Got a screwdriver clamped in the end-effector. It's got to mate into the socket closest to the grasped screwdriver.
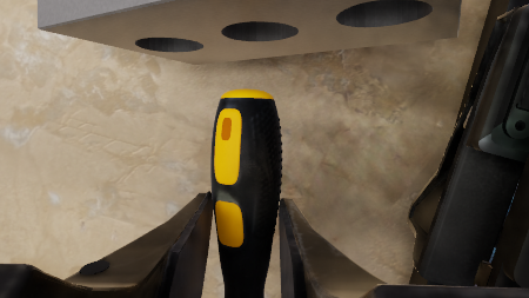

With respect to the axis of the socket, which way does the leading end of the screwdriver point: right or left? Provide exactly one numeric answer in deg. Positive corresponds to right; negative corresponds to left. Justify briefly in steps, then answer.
Leading end at [247, 89]
50 mm back along its center line: [245, 212]
If it were straight, that would be at [248, 213]
The difference has a component of 2.8 px left
At about 2.46 px/mm, that's 2.8 / 2.46 = 1.1 mm
Its tail end leans asin(1.1 / 50) = 1° that way, so its leading end points right
Answer: 1

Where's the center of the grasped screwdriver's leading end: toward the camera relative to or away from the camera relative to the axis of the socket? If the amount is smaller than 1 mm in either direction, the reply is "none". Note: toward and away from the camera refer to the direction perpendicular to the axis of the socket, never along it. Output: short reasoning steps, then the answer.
Leading end at [247, 89], socket at [259, 32]
Gap along the axis ≈ 23.4 mm
Pushed straight in, it lands at [247, 31]
Its miss has a component of 1.6 px toward the camera
Scale that way ≈ 0.64 px/mm
Offset = 1.6 / 0.64 = 2.5 mm
Answer: toward

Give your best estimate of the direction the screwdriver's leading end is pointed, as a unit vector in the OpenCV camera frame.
[0.02, -1.00, -0.03]

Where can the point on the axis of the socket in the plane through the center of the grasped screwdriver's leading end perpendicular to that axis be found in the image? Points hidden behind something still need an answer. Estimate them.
[260, 89]
